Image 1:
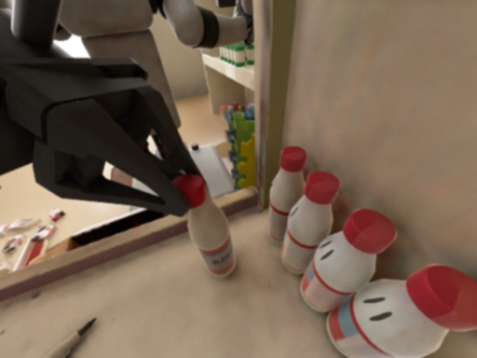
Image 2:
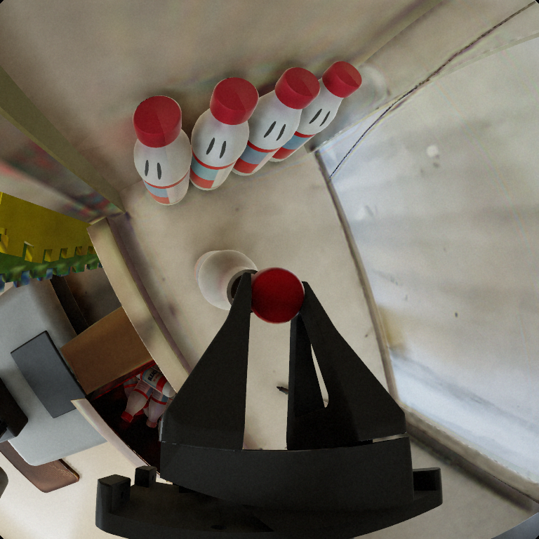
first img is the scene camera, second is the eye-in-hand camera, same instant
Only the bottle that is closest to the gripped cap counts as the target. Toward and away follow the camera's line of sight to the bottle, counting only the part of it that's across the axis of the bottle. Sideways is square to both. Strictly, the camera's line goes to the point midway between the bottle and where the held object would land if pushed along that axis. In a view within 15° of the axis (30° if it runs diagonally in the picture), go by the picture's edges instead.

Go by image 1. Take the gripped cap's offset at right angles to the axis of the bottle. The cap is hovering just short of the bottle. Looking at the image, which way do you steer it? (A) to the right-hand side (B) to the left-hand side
A
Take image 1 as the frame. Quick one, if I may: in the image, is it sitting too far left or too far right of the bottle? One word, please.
left
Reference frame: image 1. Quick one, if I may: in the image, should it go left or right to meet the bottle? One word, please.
right
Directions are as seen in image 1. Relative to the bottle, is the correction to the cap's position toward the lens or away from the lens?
Away from the lens
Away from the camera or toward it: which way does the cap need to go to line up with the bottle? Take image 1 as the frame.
away
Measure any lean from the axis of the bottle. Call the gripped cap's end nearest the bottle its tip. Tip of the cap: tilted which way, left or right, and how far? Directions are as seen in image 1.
8° to the left
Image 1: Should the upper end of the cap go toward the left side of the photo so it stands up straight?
Yes
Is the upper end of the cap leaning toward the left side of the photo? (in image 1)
No
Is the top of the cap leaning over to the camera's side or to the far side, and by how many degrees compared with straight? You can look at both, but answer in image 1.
To the far side, 6 degrees.
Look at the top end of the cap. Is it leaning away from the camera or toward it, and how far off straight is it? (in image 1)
Away from the camera, 6 degrees
